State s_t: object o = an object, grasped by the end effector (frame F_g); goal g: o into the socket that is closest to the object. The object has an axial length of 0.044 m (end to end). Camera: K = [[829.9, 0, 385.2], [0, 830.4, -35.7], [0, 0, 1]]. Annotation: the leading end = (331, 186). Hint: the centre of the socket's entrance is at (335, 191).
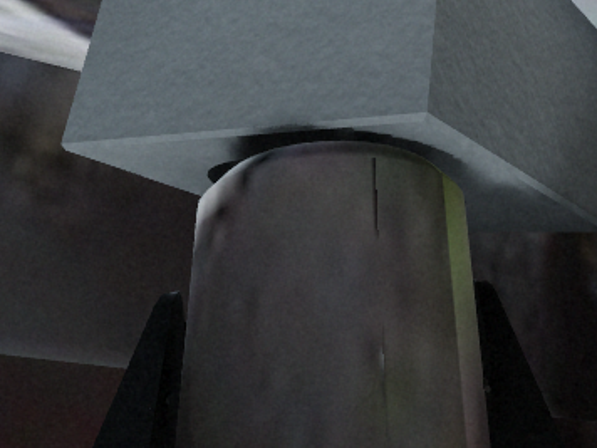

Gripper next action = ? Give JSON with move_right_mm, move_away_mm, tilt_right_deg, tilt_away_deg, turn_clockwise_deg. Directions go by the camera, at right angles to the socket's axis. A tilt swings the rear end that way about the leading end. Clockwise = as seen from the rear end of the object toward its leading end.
{"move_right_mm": 0.5, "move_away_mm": 16.5, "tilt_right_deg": -7, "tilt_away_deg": 10, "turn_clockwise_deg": 0}
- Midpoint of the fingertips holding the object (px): (333, 298)
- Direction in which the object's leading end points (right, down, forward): [-0.04, -0.80, 0.60]
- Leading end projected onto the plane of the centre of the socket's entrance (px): (335, 157)
